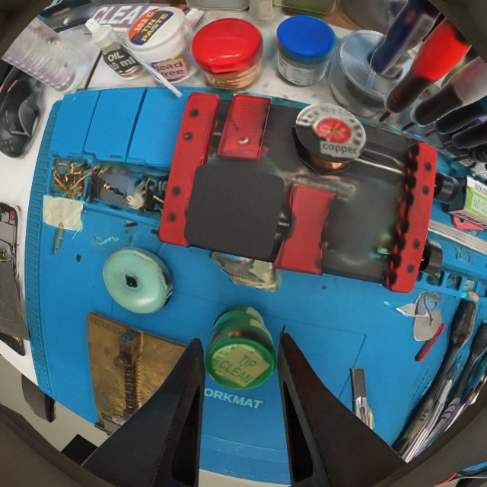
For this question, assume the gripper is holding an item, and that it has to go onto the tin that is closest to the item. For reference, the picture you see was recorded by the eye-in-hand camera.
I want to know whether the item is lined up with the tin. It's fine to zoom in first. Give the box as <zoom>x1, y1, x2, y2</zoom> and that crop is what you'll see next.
<zoom>190, 270, 300, 380</zoom>
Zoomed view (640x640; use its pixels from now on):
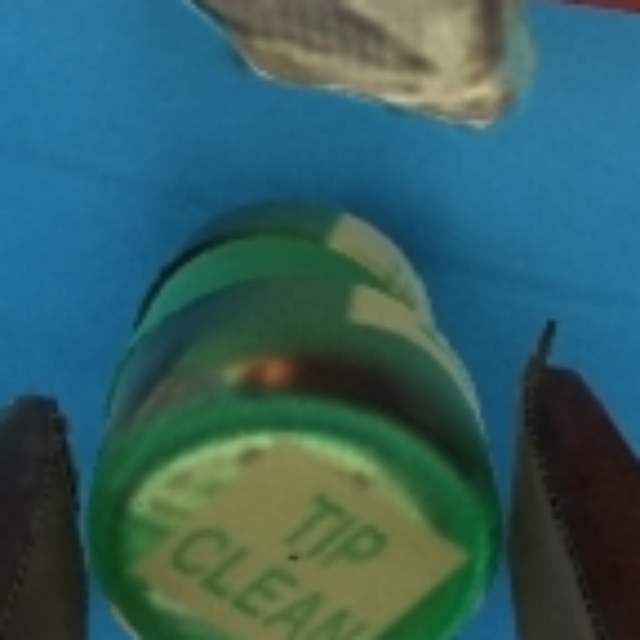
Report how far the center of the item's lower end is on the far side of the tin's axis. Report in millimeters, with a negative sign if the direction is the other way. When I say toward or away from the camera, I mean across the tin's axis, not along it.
-3.1
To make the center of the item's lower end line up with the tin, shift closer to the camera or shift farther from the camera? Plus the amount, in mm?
3.1 mm farther
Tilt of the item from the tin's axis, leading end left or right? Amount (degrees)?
7 degrees left
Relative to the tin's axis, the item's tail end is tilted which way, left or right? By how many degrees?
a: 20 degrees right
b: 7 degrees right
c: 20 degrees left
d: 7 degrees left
b
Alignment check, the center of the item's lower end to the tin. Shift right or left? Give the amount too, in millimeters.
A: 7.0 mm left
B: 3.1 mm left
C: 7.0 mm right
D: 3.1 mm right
B
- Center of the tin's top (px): (257, 435)
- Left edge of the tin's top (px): (107, 390)
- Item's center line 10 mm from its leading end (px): (294, 506)
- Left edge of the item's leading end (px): (112, 399)
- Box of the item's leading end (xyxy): [110, 276, 480, 590]
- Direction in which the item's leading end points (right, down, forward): [0.00, -0.10, 1.00]
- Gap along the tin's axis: 4.9 mm
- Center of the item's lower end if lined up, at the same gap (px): (248, 463)
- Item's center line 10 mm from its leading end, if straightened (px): (278, 504)
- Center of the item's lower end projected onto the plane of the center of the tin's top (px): (302, 415)
